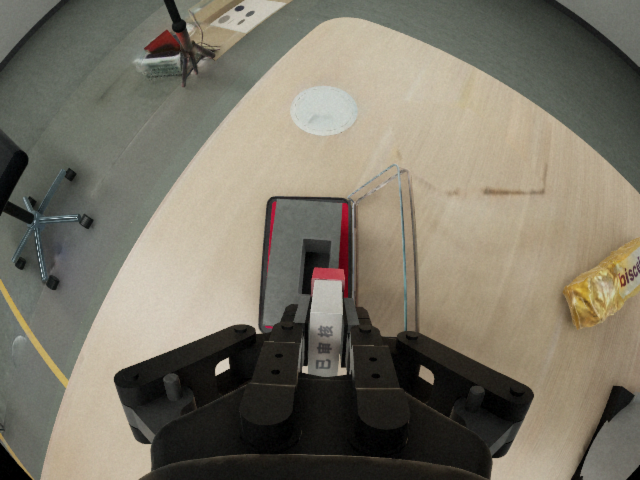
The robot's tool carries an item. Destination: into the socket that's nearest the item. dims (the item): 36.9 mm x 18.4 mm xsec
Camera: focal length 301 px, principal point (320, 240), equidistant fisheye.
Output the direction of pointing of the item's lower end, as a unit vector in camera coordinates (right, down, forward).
[0.04, -0.18, 0.98]
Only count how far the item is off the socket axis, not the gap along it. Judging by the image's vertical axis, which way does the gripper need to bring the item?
Up
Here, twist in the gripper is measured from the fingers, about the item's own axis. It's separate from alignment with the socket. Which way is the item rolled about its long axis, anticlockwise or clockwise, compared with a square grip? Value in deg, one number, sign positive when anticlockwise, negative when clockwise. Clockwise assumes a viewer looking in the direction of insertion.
-0.9
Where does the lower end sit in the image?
(327, 296)
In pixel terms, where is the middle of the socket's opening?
(315, 266)
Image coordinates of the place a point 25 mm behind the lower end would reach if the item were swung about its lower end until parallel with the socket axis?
(328, 292)
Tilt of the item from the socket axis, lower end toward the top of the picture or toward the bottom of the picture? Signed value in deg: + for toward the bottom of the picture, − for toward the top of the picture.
-26.1
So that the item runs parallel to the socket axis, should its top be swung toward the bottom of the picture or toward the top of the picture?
Up
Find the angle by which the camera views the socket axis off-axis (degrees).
10.8
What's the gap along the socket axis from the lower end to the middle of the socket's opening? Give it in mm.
Unclear when looking along the axis: about 3 to 25 mm. A side view would settle it.
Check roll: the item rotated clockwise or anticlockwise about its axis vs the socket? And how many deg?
1.2° anticlockwise
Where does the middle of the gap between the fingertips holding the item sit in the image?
(326, 318)
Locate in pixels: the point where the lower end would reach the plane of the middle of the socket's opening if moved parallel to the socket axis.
(326, 297)
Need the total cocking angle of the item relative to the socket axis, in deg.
26.2
